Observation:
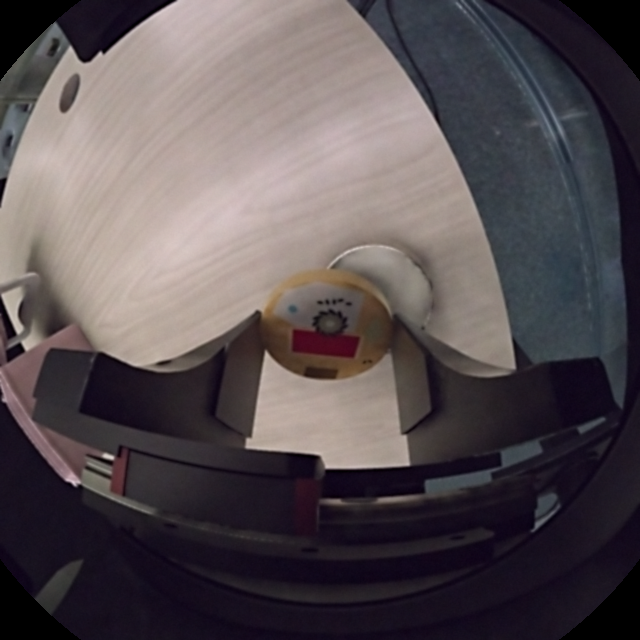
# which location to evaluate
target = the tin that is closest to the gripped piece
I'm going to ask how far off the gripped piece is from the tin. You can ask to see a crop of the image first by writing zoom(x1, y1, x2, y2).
zoom(200, 120, 540, 460)
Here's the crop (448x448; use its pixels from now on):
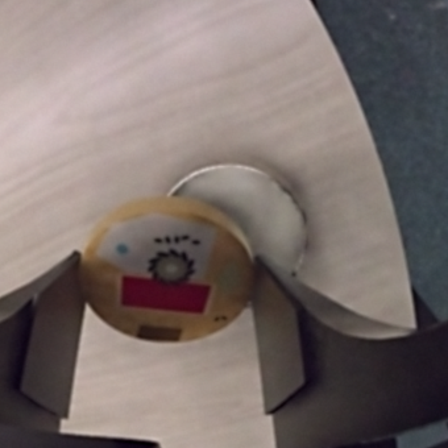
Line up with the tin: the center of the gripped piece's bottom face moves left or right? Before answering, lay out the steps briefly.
Leading end at (167, 272), tin at (229, 242)
Gap along the axis ≈ 12.7 mm
Pushed straight on, it lands at (172, 259)
Its miss has a component of 51.4 px left
Scale that way ≈ 2.33 px/mm
Offset = 51.4 / 2.33 = 22.1 mm
So: Right
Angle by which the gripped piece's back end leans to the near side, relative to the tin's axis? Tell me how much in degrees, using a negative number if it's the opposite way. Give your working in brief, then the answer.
If it were straight, the gripped piece would be seen about 28° from end-on
It's seen about 40° from end-on
Its back end leans 40 - 28 = 12° to the far side, so its leading end points to the near side
So: -12
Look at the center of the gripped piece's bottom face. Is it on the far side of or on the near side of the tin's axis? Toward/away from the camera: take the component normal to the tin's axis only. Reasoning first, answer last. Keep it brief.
Leading end at (167, 272), tin at (229, 242)
Gap along the axis ≈ 12.7 mm
Pushed straight on, it lands at (172, 259)
Its miss has a component of 30.9 px to the far side
Scale that way ≈ 2.15 px/mm
Offset = 30.9 / 2.15 = 14.4 mm
So: Far side
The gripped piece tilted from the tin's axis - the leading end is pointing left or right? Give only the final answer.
Left
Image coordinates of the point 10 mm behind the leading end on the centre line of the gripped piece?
(166, 288)
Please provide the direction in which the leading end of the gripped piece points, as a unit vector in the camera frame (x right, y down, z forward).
[0.04, -0.62, 0.78]
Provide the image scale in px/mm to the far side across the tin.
2.2
